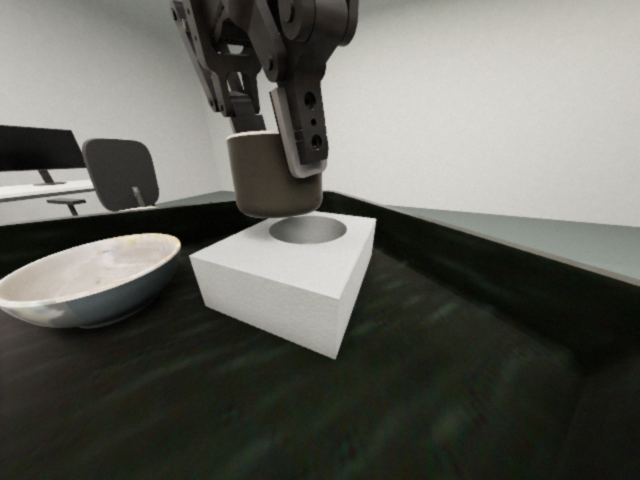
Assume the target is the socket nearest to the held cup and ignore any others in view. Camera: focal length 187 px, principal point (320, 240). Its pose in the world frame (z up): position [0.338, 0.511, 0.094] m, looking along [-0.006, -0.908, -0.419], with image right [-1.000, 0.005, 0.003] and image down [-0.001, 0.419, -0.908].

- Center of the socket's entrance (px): (308, 227)
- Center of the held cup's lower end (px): (282, 210)
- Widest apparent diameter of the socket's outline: 78 px
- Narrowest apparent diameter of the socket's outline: 28 px
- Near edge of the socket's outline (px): (312, 244)
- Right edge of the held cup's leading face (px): (318, 208)
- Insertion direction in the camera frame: [0.00, 0.91, 0.42]
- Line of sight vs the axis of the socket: 69 degrees
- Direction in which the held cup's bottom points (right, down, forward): [0.03, 0.94, 0.35]
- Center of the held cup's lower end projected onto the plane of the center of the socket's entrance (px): (283, 229)
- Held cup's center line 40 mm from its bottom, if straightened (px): (276, 146)
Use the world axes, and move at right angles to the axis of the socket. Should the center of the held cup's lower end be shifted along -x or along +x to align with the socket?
-x
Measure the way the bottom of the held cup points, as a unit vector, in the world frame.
[-0.03, 0.07, -1.00]
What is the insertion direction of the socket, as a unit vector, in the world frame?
[0.00, 0.00, -1.00]
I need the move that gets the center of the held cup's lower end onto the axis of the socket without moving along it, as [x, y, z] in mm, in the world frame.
[-17.8, -4.0, 0.0]
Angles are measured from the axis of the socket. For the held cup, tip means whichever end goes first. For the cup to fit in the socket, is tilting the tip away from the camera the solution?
Yes
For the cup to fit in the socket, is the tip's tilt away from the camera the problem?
No
